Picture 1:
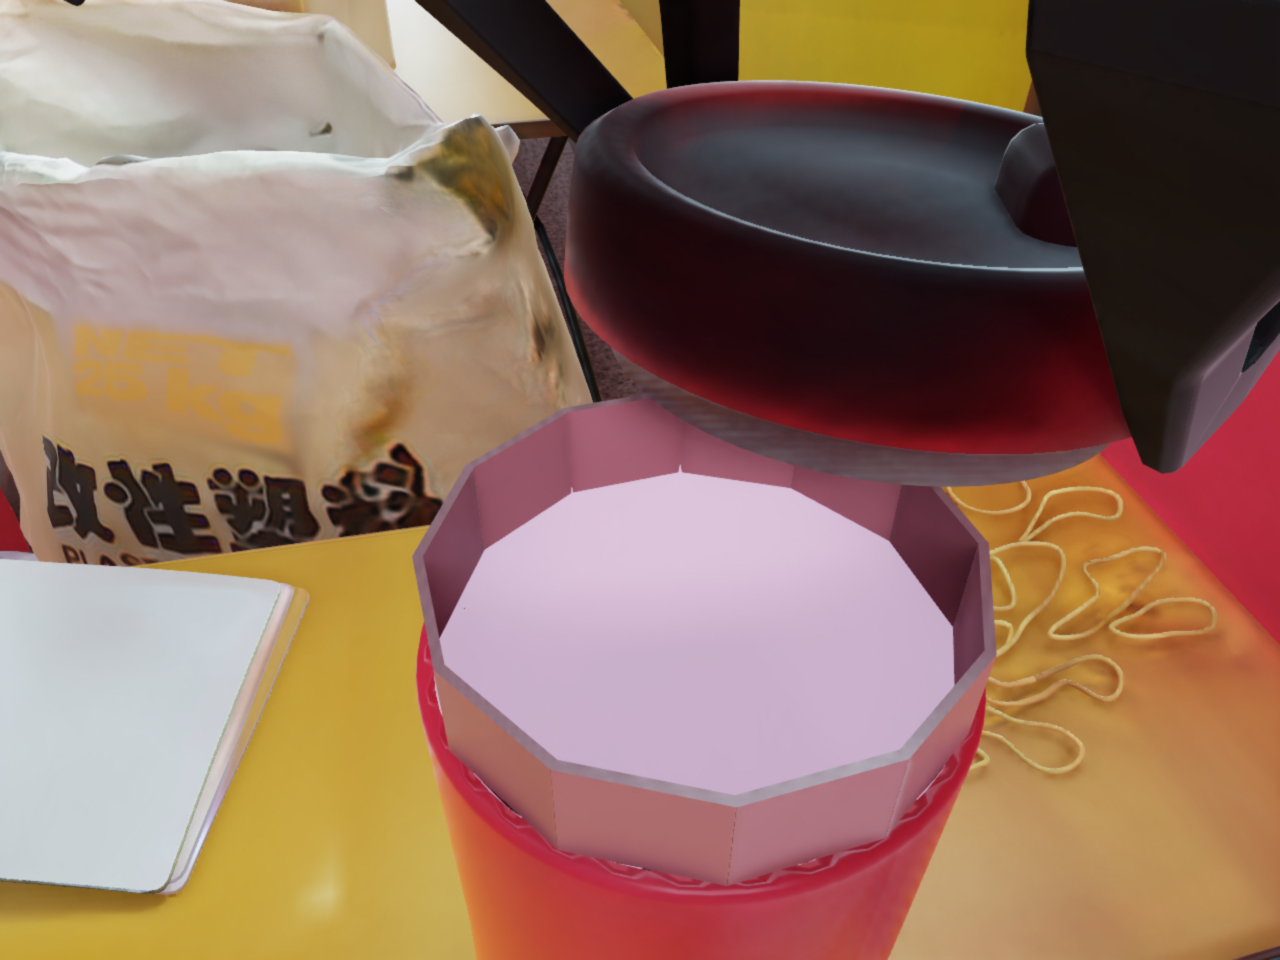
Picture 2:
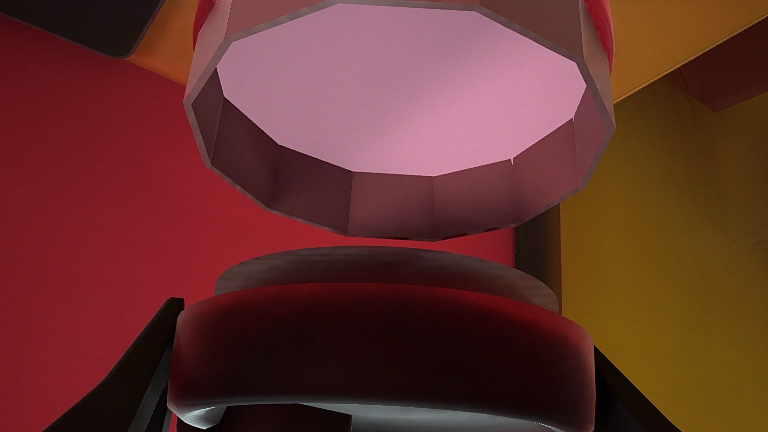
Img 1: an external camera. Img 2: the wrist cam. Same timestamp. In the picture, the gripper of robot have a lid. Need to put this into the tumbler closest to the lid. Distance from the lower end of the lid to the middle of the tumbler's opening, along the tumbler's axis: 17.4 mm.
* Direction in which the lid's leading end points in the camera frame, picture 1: [-0.09, 0.82, 0.56]
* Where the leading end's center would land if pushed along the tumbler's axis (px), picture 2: (389, 229)
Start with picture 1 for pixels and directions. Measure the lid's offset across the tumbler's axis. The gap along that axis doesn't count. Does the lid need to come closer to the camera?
Yes.
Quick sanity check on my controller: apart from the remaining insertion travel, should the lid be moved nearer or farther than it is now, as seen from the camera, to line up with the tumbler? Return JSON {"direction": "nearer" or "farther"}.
{"direction": "nearer"}
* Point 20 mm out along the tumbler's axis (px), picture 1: (710, 431)
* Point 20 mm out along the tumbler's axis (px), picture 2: (392, 243)
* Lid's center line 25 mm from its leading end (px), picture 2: (378, 422)
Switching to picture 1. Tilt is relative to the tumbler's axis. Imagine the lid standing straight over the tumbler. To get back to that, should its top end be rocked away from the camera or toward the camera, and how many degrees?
Toward the camera, 5 degrees.
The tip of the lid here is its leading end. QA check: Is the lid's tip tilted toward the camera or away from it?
The tip is tilted 5° toward the camera.
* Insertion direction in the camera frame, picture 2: [0.05, -0.88, 0.47]
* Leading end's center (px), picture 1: (859, 345)
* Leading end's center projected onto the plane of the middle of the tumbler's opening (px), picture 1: (843, 443)
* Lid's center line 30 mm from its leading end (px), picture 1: (910, 131)
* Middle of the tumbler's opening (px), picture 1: (703, 550)
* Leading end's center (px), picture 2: (385, 301)
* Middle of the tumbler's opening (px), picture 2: (397, 147)
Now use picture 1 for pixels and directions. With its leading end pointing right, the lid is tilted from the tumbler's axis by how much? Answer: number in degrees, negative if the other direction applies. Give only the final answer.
-4
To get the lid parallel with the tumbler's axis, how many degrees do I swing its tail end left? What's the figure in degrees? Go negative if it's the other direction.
4
